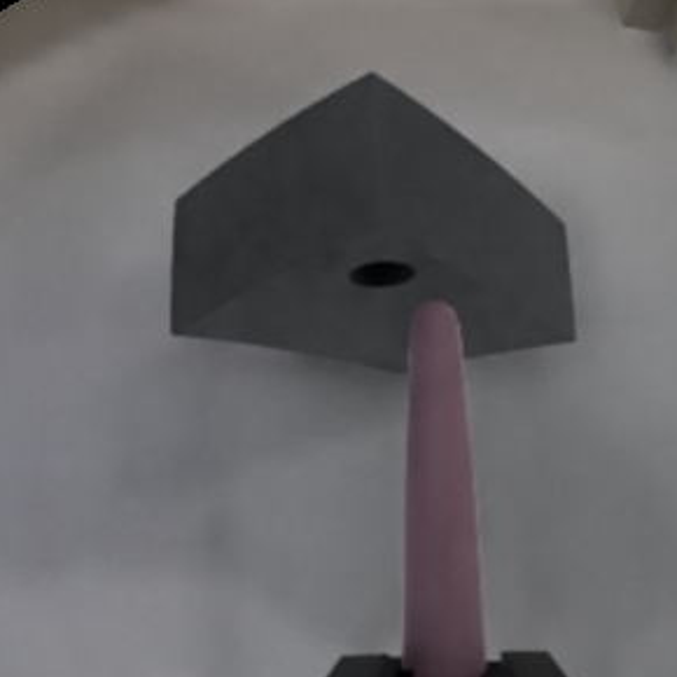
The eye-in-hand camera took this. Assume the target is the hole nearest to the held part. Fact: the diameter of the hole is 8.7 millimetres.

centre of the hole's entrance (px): [382, 274]
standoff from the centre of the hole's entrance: 6.6 mm
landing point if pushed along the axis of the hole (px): [431, 259]
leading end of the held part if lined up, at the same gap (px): [383, 318]

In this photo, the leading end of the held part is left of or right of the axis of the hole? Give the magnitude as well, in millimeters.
6.3 mm right

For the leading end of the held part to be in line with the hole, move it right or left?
left

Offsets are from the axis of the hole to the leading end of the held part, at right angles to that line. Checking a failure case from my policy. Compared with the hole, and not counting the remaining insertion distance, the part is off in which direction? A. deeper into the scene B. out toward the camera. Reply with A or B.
B

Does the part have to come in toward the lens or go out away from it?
out

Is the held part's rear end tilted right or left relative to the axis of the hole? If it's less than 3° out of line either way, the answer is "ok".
ok

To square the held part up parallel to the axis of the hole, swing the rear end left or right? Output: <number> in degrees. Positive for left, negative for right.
-1.3
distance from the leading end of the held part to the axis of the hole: 7.6 mm
